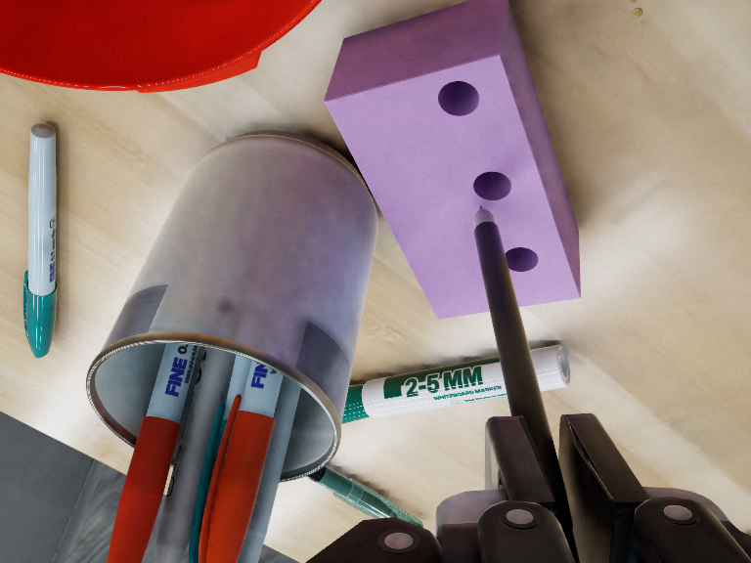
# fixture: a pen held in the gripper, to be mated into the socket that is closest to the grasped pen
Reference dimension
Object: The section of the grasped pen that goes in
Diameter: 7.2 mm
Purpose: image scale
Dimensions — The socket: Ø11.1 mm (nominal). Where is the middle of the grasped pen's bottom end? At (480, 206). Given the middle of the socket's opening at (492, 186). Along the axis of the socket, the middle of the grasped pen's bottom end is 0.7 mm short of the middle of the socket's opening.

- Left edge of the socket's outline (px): (473, 185)
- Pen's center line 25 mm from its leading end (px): (490, 251)
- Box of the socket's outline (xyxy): [473, 171, 511, 200]
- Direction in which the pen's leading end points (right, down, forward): [-0.01, -0.57, 0.82]
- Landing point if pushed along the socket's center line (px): (480, 204)
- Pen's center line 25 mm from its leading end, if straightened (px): (475, 266)
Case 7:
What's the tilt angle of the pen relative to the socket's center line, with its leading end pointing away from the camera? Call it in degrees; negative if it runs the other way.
13
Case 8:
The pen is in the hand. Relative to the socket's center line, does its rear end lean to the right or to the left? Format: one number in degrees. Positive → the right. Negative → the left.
9
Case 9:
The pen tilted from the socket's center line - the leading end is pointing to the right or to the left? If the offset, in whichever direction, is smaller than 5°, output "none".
Left
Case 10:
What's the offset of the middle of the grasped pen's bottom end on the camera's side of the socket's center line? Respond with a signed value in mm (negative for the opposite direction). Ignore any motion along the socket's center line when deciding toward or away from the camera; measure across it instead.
-7.6
